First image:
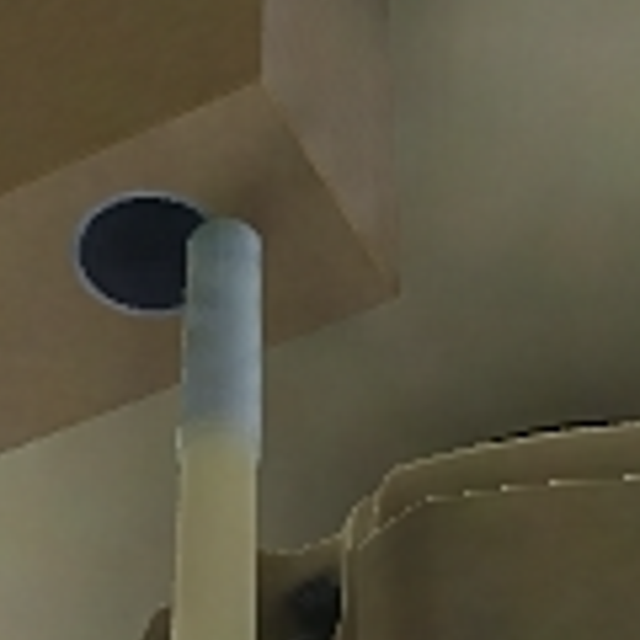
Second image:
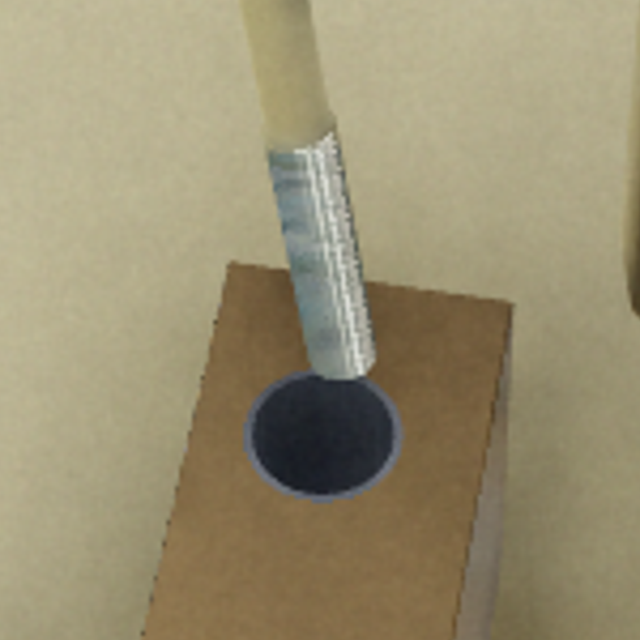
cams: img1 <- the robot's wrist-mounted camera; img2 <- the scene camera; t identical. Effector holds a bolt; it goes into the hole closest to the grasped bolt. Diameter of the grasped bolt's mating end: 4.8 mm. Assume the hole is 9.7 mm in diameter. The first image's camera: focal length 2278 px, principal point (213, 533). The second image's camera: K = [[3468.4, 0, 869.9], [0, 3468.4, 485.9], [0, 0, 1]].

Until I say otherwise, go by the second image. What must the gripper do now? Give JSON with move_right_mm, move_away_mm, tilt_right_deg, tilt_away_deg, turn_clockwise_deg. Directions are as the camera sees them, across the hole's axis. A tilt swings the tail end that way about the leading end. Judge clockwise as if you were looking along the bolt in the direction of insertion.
{"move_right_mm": -1.6, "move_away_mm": -5.2, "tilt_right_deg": 6, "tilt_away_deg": -6, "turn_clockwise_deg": 0}
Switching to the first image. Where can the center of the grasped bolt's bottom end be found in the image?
(224, 244)
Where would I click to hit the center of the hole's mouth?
(150, 255)
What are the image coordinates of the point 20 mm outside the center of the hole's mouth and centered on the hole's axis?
(135, 459)
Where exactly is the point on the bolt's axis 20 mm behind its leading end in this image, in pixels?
(219, 414)
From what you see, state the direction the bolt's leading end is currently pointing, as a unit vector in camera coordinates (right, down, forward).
[0.02, -0.61, 0.79]
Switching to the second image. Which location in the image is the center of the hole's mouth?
(323, 434)
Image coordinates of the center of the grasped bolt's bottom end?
(344, 359)
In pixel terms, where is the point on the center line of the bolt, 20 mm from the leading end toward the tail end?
(306, 169)
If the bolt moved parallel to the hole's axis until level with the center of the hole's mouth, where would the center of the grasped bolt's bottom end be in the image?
(344, 369)
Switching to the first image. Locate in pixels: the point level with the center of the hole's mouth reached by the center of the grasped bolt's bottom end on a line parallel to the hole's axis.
(224, 230)
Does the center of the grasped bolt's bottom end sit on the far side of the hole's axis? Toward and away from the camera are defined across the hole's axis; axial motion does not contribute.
no
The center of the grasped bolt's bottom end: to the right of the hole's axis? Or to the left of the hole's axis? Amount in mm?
5 mm right
